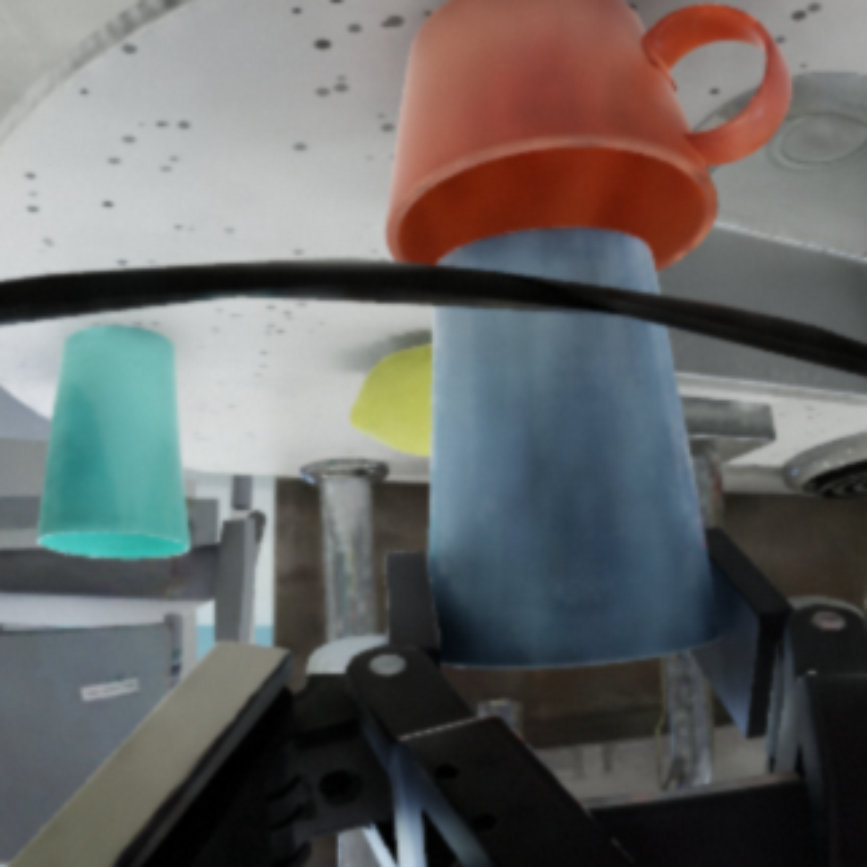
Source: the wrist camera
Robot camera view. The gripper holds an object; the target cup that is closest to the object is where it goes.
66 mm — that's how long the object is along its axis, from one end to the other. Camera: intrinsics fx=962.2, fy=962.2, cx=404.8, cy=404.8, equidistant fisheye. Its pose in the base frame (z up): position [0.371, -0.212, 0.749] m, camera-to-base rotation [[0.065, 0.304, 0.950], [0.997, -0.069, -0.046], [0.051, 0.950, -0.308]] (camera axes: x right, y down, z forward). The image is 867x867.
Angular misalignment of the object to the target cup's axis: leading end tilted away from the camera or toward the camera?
toward
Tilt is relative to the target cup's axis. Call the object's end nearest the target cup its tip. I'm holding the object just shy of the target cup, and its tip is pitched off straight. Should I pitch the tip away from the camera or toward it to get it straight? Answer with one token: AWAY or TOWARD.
AWAY
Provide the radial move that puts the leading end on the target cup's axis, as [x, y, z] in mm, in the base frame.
[-0.4, 2.6, 0.0]
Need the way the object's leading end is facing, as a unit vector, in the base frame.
[-0.17, 0.00, -0.99]
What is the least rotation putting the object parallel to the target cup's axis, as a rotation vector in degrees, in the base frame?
[0, -10, 0]
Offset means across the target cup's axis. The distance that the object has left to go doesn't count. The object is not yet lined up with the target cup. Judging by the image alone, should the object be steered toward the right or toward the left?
Toward the right
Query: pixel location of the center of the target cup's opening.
(553, 232)
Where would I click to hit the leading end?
(541, 259)
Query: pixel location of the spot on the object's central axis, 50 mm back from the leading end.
(566, 552)
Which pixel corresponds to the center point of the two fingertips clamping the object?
(556, 576)
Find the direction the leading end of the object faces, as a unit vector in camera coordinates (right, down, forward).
[-0.06, -0.99, 0.14]
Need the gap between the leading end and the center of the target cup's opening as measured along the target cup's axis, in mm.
4.9 mm
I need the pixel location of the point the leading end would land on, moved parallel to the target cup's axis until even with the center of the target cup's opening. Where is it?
(538, 234)
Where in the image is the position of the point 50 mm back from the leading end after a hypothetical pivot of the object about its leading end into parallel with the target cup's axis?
(572, 549)
